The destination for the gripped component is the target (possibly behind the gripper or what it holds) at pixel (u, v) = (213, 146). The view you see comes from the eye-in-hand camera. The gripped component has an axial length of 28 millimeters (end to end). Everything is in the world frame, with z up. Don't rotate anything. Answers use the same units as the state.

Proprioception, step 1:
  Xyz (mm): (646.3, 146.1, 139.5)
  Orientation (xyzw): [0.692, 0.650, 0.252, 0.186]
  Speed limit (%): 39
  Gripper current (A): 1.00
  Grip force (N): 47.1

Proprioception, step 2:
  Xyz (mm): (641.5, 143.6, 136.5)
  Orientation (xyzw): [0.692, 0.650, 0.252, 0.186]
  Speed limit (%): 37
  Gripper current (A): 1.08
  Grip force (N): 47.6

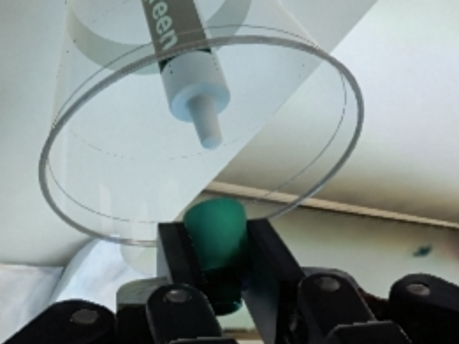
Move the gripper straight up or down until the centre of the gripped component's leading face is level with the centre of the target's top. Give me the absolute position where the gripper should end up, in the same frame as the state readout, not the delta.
(641.5, 143.6, 121.8)
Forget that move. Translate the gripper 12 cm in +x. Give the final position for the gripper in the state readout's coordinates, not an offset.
(761.5, 143.6, 136.5)
